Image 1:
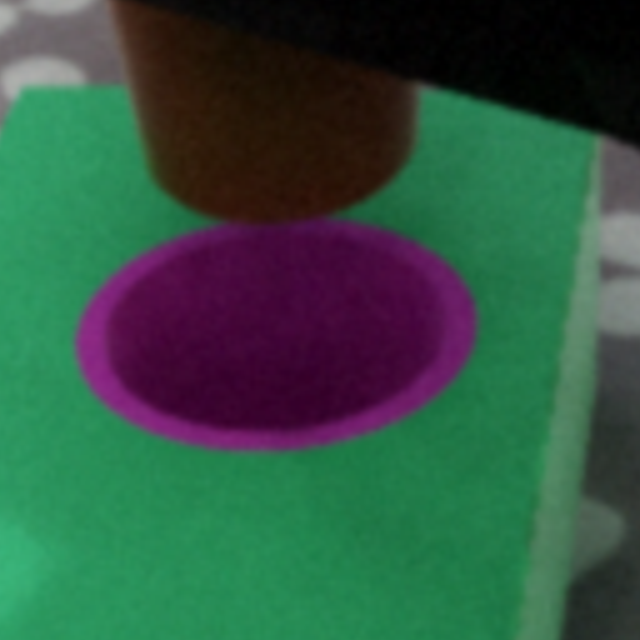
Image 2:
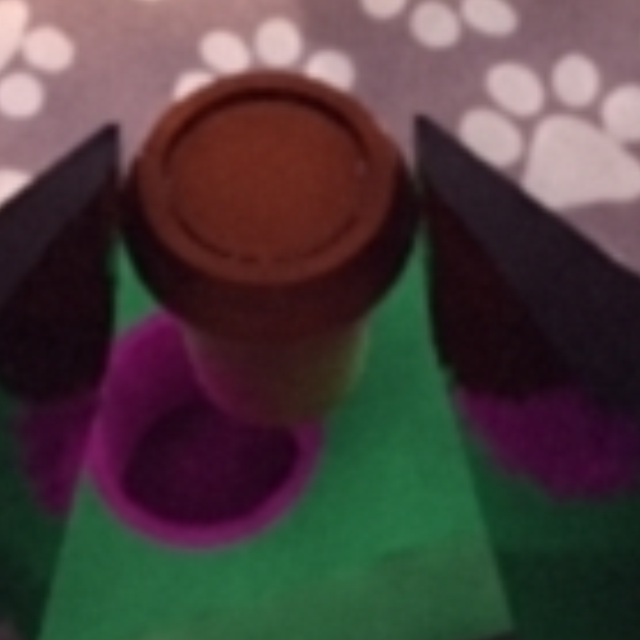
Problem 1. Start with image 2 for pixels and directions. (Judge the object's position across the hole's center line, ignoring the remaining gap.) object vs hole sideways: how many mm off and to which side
9.8 mm, right
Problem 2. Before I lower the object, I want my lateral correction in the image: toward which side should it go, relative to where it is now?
The left.
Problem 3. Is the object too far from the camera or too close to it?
Too far from the camera, by 1.9 mm.
